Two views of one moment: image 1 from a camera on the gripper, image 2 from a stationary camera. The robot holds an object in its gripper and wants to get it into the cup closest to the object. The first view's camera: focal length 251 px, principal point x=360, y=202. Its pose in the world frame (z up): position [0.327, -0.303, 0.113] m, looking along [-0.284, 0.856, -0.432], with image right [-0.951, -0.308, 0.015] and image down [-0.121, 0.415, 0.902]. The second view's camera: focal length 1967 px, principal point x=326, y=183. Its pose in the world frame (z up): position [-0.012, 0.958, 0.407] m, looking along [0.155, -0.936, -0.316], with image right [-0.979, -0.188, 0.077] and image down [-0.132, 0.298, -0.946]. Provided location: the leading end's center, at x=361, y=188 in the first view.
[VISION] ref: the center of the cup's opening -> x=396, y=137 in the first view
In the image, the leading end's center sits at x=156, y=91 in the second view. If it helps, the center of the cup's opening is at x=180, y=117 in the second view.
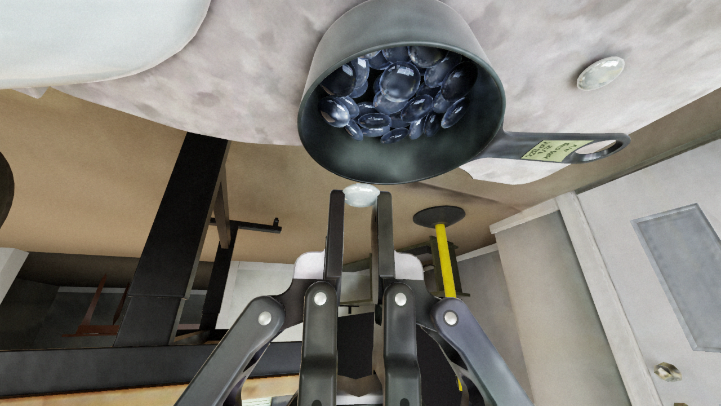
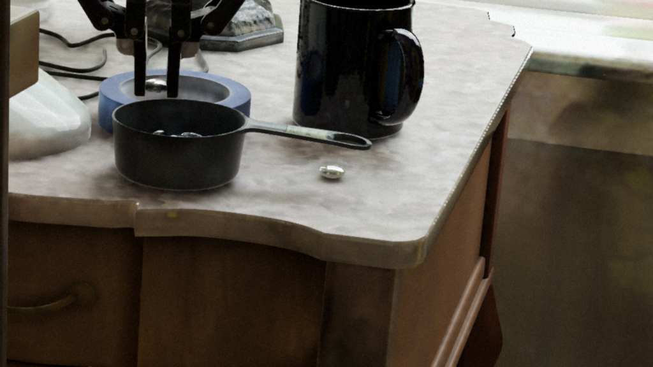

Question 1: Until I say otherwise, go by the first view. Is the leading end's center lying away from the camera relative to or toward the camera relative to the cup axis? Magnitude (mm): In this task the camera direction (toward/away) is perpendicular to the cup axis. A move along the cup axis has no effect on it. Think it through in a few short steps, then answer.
The first view: leading end at x=361, y=188, cup at x=396, y=137
The second view: leading end at x=156, y=91, cup at x=180, y=117
Let g be the gap along the axis, d the offset away from the first view's camera, and s the offset to the right in the first view
s ≈ -17.3 mm
In the first view it looks 19.9 mm out along the axis: 0.77 g + 0.63 d + 0.06 s = 19.9
In the second view it looks 15.6 mm out along the axis: 0.96 g - 0.29 d + 0.05 s = 15.6
Solving: g = 19.9 mm, d = 9.0 mm
=> Away, 9.0 mm
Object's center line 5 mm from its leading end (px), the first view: x=361, y=198
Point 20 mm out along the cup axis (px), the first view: x=400, y=175
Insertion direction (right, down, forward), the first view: [-0.01, -0.90, 0.43]
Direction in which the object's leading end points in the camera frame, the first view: [0.00, -0.90, 0.43]
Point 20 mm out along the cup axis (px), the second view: x=181, y=87
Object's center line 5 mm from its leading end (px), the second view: x=157, y=84
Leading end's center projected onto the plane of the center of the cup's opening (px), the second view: x=155, y=121
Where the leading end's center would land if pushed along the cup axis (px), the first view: x=360, y=152
